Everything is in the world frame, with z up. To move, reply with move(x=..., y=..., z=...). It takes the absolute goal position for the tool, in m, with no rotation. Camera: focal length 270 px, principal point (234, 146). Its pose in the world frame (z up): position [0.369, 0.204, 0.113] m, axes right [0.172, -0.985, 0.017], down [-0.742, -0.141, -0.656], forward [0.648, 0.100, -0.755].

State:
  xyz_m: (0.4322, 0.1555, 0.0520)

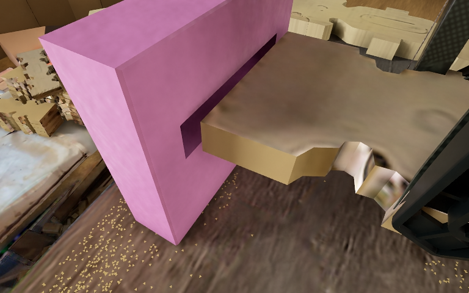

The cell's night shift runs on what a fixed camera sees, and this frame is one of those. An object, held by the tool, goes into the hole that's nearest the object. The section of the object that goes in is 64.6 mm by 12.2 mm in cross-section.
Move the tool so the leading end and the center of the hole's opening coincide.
move(x=0.4335, y=0.1604, z=0.0479)
